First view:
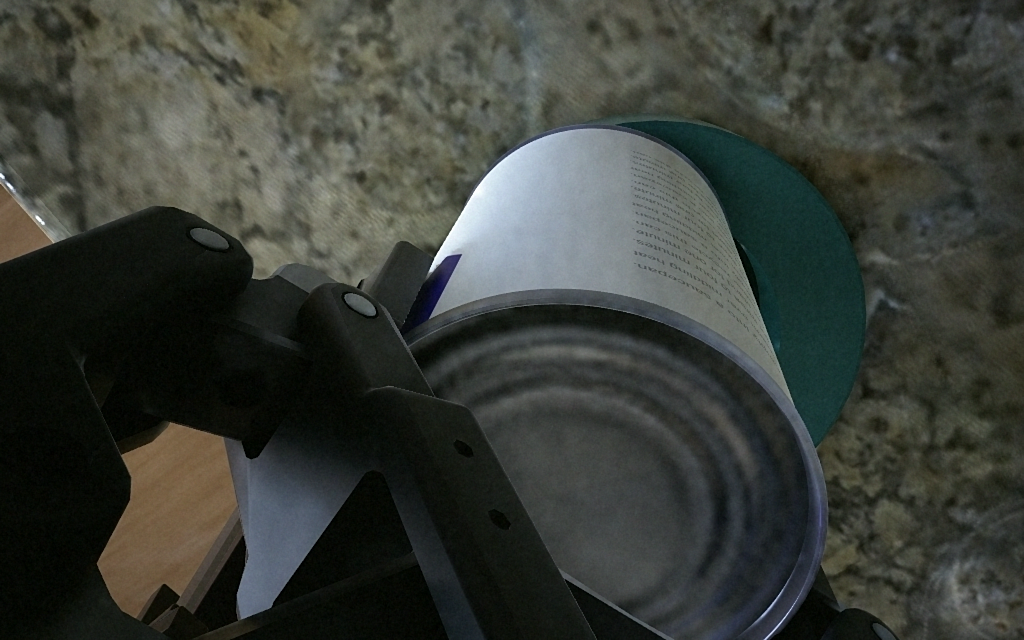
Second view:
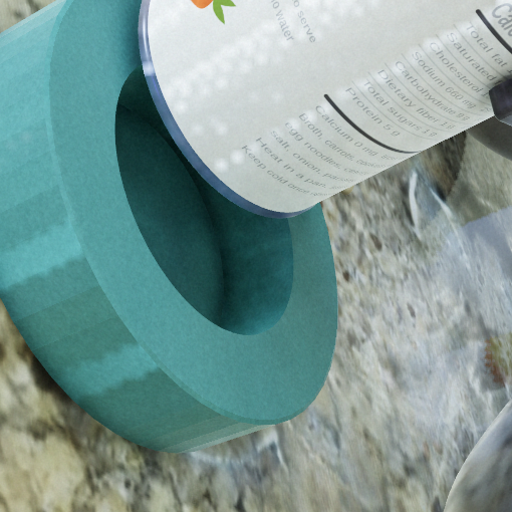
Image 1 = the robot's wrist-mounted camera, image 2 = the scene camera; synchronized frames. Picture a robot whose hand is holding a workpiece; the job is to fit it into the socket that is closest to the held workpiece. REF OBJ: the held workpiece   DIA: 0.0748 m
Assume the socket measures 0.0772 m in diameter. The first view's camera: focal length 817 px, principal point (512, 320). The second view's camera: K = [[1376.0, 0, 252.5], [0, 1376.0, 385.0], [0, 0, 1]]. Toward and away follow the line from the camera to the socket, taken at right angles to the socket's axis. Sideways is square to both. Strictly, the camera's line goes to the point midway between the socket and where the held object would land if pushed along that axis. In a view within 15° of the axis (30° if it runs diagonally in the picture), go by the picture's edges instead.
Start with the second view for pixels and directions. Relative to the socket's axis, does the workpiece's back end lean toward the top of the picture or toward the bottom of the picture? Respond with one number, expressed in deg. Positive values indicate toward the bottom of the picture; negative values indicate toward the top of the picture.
-3
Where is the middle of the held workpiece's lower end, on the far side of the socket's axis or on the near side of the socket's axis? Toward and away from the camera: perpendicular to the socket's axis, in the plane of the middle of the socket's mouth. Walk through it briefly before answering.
The second view: leading end at (239, 90), socket at (211, 196)
The first view: leading end at (591, 262), socket at (646, 341)
Let g be the gap along the axis, d the offset away from the second view's camera, and s the offset downward in the second view
s ≈ -22.3 mm
In the second view it looks 18.9 mm out along the axis: 0.87 g + 0.49 d + 0.02 s = 18.9
In the first view it looks -24.9 mm out along the axis: 0.36 g - 0.79 d + 0.49 s = -24.9
Solving: g = 9.8 mm, d = 22.1 mm
Final answer: Far side
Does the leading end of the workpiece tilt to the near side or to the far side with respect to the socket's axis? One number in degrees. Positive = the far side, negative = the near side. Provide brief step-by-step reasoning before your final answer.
Leading end at (239, 90)
50 mm back along its center line: (383, 5)
If it were straight, that would be at (397, 11)
The difference has a component of 8.6 px to the near side
At about 1.38 px/mm, that's 8.6 / 1.38 = 6.2 mm
Its back end leans asin(6.2 / 50) = 7° that way, so its leading end points to the far side
Final answer: 7
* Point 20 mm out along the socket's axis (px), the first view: (654, 366)
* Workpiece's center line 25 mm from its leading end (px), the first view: (587, 298)
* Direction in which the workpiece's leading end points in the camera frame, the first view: [0.12, -0.42, 0.90]
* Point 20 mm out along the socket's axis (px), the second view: (272, 169)
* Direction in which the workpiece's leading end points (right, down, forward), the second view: [-0.73, 0.29, 0.62]
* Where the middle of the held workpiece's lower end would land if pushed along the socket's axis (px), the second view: (210, 104)
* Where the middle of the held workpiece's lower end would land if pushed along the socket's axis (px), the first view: (589, 253)
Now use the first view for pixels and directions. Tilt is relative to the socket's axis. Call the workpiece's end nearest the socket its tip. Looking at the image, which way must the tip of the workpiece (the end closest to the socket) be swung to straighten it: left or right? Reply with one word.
left
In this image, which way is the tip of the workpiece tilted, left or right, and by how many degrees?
Right, 6 degrees
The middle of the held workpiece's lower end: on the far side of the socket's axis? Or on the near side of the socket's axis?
Near side
